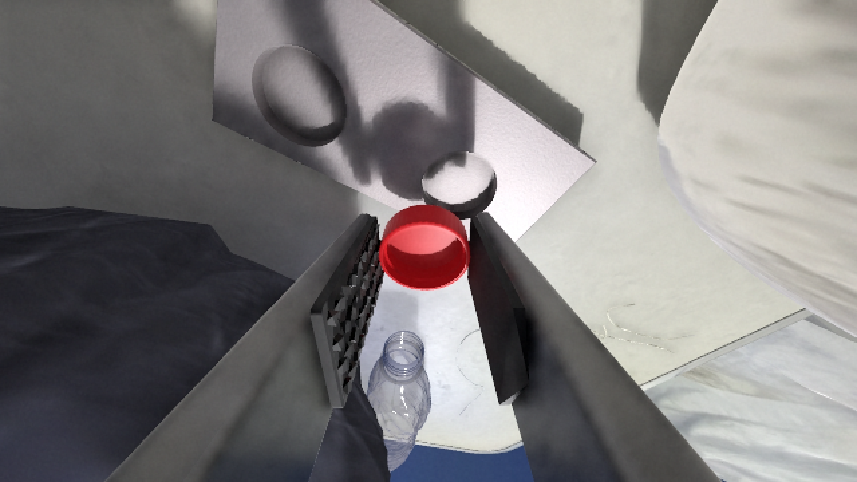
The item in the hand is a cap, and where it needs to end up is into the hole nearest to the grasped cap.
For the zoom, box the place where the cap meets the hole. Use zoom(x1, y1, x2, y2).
zoom(300, 80, 510, 290)
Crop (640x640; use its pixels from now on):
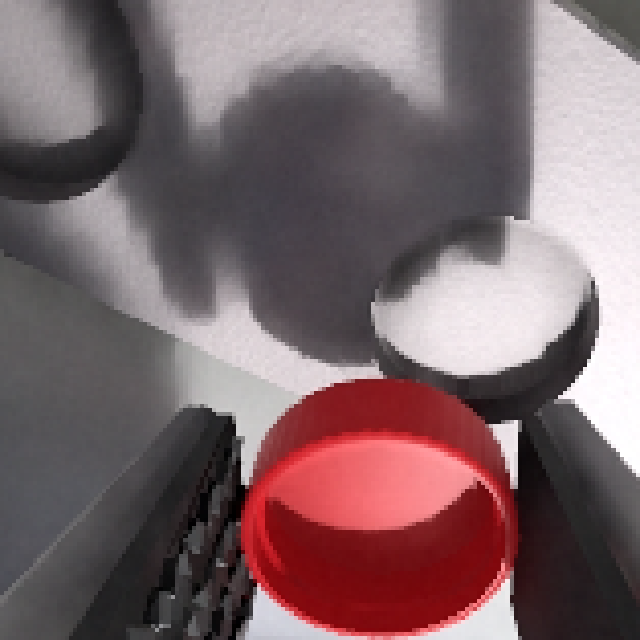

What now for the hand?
Move the cap 14 mm right and 8 mm towards the camera. Then push it straight in.
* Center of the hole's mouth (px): (484, 330)
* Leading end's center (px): (381, 482)
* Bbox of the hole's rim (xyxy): [369, 216, 600, 425]
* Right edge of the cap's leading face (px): (508, 477)
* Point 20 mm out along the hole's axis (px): (495, 410)
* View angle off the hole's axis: 28°
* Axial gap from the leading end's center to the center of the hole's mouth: 23 mm
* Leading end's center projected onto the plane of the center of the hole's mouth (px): (387, 382)
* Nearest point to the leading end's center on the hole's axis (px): (497, 425)
